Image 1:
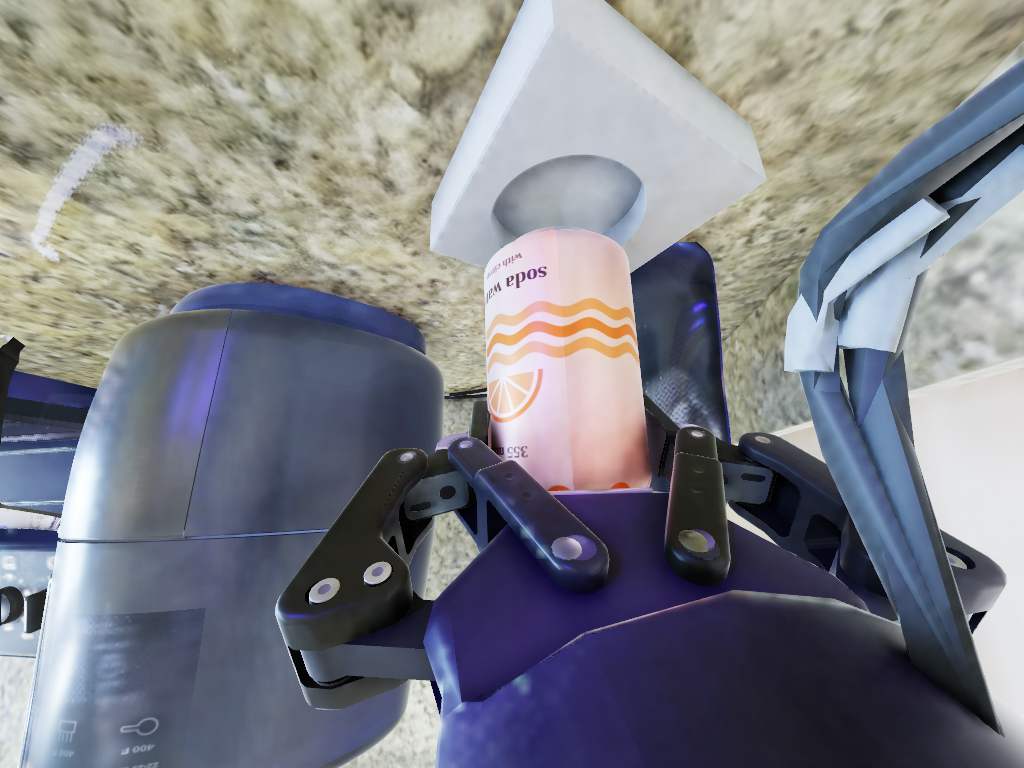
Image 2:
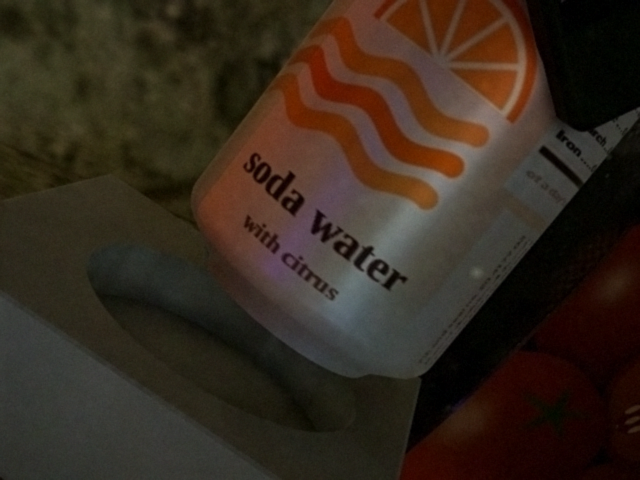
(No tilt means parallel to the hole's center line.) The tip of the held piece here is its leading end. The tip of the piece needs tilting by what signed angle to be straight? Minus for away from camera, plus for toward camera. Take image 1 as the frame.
-7°
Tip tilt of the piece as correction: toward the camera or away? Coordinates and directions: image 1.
As correction, the tip should be tilted 7° away from the camera.
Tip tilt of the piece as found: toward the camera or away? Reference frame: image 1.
As found, the tip is tilted 7° toward the camera.
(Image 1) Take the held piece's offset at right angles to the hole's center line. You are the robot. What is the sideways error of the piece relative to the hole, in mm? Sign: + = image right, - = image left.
-7.2 mm
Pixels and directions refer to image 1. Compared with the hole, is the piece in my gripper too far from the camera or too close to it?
It's too far from the camera.
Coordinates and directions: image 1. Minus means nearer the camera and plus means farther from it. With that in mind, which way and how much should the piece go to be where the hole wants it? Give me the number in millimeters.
-5.3 mm
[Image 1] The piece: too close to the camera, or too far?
Too far
